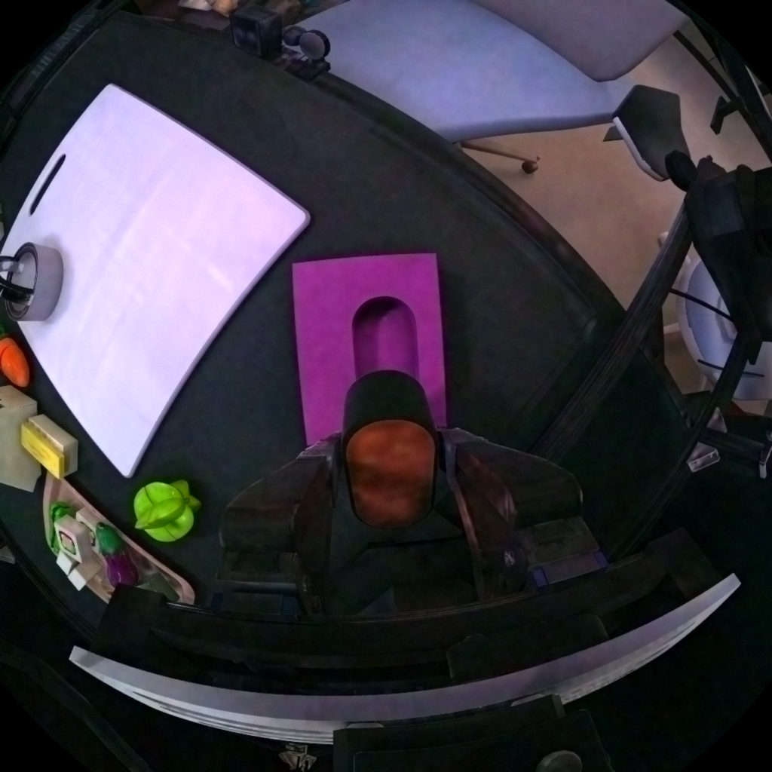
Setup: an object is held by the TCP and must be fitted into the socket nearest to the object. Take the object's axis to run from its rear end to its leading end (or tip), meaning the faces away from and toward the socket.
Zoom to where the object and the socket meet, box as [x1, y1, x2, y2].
[230, 250, 570, 590]
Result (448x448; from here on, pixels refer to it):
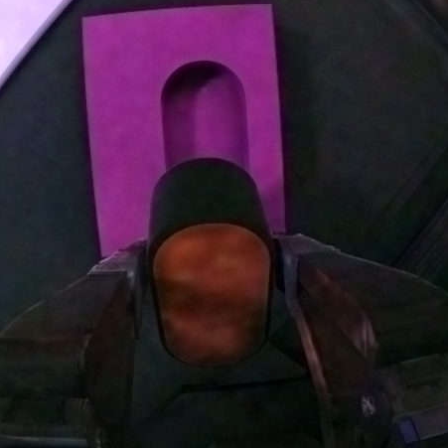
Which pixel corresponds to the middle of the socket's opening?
(205,138)
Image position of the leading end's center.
(206,238)
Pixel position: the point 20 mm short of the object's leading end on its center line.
(210,276)
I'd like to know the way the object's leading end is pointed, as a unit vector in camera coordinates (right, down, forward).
[-0.06, -0.52, 0.85]
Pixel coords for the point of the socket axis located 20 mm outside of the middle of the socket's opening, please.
(207,139)
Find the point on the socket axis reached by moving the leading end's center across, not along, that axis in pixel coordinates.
(210,142)
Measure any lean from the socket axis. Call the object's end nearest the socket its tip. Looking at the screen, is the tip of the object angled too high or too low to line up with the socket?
Too high
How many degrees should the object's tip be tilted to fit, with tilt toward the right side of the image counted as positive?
2°
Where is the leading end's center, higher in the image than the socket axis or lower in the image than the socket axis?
Lower
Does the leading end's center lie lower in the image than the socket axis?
Yes
